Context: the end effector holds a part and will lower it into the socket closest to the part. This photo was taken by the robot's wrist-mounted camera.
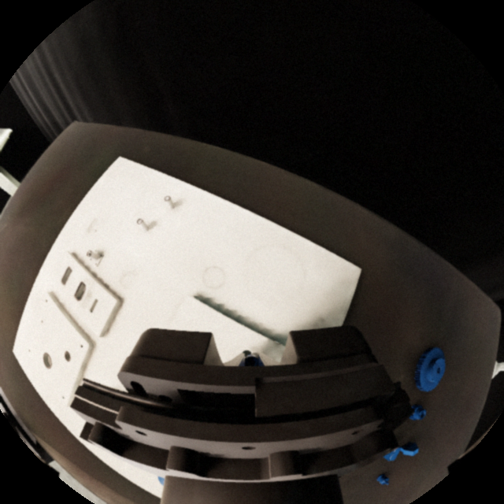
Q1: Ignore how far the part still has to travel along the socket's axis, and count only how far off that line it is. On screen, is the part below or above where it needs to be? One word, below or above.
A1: below
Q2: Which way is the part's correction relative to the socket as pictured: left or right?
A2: Left
